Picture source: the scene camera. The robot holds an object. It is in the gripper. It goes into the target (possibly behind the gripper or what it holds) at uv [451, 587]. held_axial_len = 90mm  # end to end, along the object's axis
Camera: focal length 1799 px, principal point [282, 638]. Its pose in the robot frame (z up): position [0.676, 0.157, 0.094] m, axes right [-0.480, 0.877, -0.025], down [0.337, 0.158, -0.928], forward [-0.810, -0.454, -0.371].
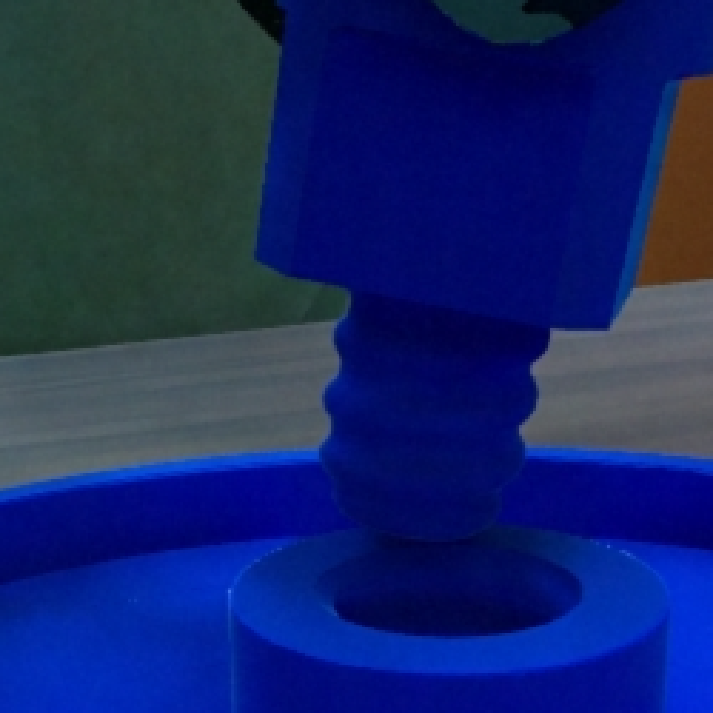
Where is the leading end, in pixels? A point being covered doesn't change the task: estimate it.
[411, 515]

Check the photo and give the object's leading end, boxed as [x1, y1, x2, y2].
[330, 488, 492, 545]

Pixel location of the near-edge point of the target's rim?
[452, 636]

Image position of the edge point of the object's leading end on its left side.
[330, 502]

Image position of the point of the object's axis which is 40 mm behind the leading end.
[480, 135]

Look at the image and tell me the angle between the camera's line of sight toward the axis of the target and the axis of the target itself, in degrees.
70°

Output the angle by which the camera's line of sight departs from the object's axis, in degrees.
72°

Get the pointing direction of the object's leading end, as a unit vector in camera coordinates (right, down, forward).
[-0.14, 0.91, 0.38]

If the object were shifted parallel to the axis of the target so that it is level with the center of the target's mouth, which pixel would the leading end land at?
[411, 534]

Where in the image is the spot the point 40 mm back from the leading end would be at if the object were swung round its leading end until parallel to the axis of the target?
[412, 130]

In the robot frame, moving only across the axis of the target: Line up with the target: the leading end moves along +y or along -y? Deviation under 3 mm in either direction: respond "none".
+y

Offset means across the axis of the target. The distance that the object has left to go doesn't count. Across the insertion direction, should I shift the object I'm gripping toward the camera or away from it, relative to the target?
I should shift it toward the camera.

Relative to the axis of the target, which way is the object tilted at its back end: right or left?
right

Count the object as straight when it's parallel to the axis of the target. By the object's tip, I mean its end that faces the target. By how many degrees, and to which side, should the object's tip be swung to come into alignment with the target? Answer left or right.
10 degrees, right

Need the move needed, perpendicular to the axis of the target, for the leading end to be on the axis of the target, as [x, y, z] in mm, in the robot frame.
[13.3, 10.5, 0.0]

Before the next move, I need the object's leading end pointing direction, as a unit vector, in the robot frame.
[0.07, -0.15, -0.99]

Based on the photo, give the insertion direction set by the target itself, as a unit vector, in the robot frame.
[0.00, 0.00, -1.00]

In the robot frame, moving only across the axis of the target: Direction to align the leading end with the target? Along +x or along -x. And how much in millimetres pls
+x, 13 mm
